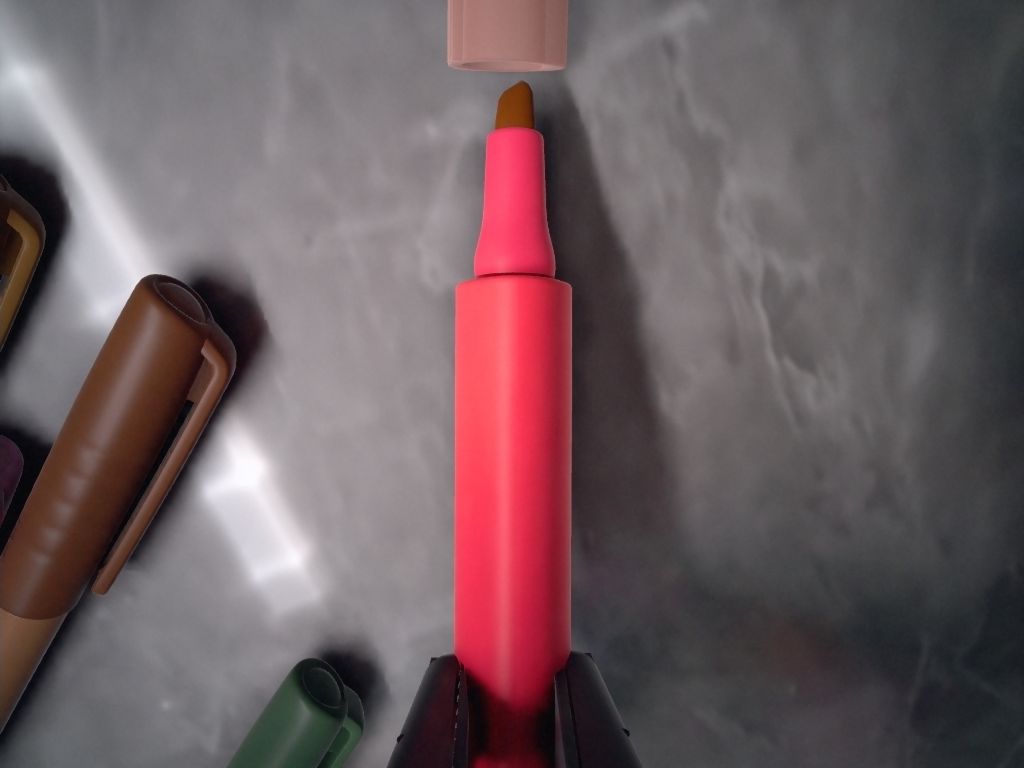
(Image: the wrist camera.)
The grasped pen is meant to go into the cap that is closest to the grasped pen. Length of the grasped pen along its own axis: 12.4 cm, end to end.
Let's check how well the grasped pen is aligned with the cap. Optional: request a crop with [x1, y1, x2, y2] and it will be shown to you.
[330, 0, 650, 320]
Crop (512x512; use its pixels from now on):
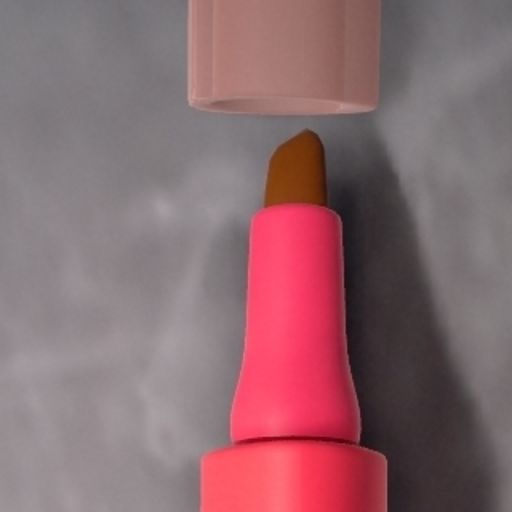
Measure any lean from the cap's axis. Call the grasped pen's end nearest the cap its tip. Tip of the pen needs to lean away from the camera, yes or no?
No
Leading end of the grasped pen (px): [302, 129]
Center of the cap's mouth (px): [278, 106]
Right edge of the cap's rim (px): [344, 107]
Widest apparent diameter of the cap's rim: 130 px
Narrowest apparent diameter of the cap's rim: 13 px
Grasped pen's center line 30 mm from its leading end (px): [300, 498]
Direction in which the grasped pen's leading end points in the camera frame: [0.00, -1.00, -0.01]
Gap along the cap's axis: 2 mm
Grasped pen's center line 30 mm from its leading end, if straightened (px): [294, 492]
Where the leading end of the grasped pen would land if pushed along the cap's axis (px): [302, 105]
